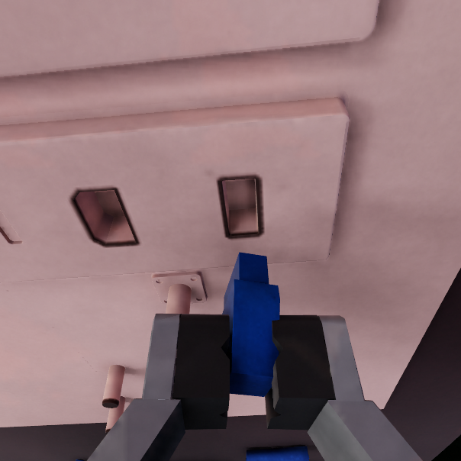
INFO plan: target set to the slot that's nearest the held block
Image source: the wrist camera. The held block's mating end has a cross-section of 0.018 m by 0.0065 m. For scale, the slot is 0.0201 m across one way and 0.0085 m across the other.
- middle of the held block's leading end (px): x=243, y=277
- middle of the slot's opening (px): x=241, y=209
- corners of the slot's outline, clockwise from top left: x=221, y=181, x=255, y=178, x=259, y=234, x=229, y=236
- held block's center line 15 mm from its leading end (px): x=246, y=335
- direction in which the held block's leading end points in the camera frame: [0.00, -0.72, 0.69]
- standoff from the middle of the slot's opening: 20.4 mm
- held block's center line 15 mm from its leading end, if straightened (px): x=246, y=335
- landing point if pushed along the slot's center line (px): x=241, y=217
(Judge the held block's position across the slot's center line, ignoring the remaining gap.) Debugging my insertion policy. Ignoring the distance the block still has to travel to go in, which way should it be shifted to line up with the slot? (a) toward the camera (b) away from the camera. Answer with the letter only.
a
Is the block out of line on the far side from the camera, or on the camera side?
On the far side from the camera, 3.0 mm.
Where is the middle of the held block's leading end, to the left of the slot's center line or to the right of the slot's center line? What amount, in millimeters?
0.2 mm left
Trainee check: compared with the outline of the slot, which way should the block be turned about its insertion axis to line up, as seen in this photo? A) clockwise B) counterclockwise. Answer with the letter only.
B
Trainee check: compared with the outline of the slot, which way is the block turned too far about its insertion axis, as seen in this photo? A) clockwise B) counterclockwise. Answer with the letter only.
A
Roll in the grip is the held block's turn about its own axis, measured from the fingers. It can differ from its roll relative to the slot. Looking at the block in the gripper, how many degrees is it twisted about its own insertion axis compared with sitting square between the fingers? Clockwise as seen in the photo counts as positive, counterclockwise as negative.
9°
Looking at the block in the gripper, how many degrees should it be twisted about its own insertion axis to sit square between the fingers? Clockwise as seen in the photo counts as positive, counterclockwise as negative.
-9°
